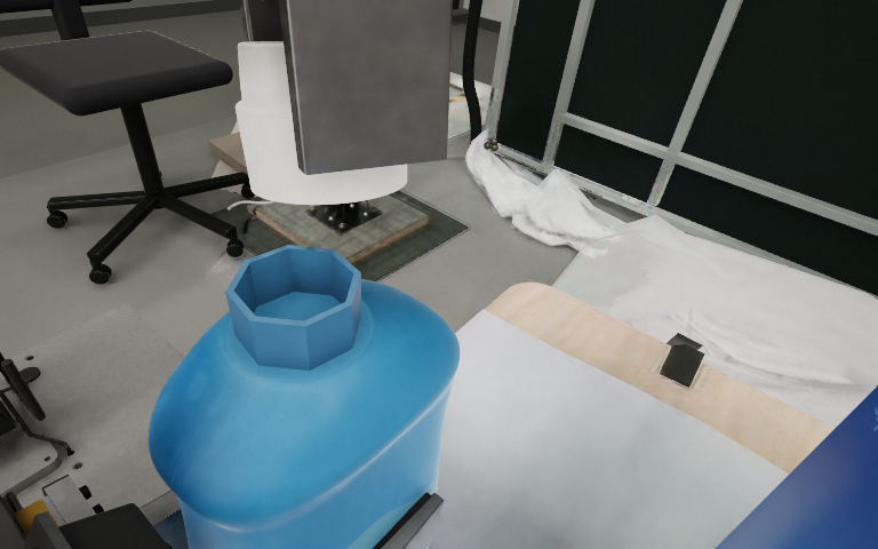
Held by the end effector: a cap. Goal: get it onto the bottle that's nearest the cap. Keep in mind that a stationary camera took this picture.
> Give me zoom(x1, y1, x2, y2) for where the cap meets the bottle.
zoom(80, 30, 460, 410)
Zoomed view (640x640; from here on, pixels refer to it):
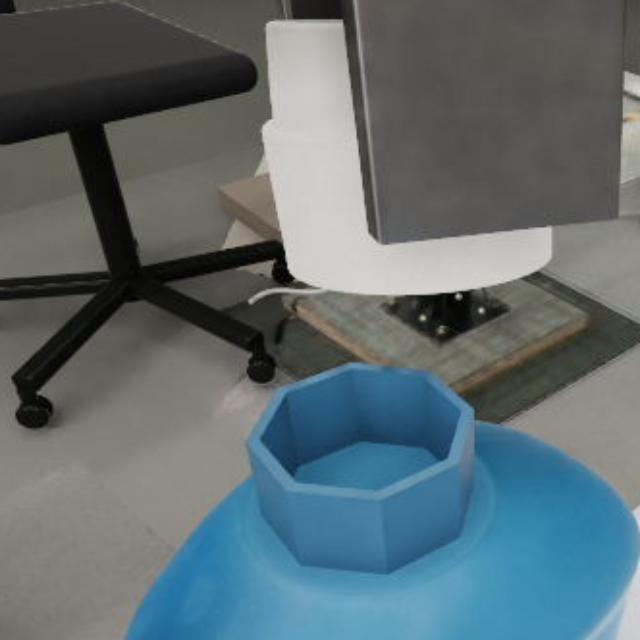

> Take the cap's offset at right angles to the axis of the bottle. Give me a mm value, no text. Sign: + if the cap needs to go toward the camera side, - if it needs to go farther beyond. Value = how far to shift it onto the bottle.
12.5

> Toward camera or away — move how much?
12.5 mm toward the camera.

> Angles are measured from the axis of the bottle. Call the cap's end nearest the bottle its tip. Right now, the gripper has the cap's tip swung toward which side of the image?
Right

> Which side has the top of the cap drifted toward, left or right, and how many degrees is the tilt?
Left, 2°

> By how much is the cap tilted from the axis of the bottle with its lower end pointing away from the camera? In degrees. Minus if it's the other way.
-13

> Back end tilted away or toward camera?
away

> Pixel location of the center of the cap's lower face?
[423, 255]

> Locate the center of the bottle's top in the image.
[364, 424]

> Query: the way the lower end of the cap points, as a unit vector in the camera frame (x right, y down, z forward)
[0.00, 0.90, 0.43]

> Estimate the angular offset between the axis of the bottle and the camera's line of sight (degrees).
51°

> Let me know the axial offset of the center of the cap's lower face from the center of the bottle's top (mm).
15.8 mm

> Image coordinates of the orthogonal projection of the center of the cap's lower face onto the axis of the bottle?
[353, 312]

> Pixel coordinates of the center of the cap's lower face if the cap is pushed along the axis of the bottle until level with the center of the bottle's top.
[427, 361]

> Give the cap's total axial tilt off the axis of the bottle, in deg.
13°

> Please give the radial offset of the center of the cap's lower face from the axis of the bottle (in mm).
15.0 mm
